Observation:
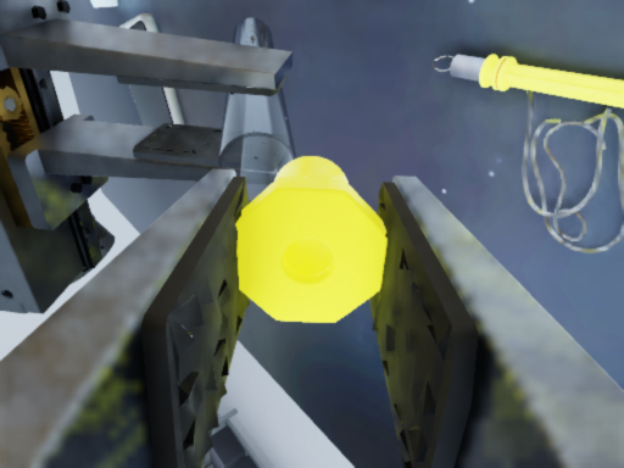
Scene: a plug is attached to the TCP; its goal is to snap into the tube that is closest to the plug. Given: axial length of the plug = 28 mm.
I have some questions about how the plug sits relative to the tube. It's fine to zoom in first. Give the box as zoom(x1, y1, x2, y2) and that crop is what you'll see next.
zoom(120, 40, 460, 380)
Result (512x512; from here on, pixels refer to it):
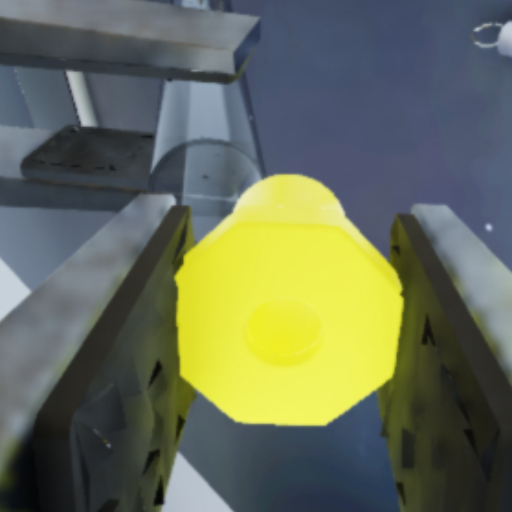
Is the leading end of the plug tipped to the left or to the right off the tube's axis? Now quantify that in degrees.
Right, 7°
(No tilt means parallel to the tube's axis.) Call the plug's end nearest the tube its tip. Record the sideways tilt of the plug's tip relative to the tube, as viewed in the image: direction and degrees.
Right, 7°
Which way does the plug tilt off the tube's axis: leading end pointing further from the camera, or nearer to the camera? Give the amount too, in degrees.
Further, 9°
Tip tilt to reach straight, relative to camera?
9° toward the camera.
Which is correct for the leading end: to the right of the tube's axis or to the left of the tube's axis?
Right
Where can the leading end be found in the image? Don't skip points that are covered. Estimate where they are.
x=288, y=229
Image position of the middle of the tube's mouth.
x=209, y=196
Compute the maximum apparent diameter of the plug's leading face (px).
116 px
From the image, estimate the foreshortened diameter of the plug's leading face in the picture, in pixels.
108 px
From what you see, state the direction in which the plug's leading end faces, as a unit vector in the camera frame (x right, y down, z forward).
[0.01, -0.45, 0.89]
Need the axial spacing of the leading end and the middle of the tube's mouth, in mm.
14.6 mm
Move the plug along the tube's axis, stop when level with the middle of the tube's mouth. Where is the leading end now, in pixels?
x=277, y=182
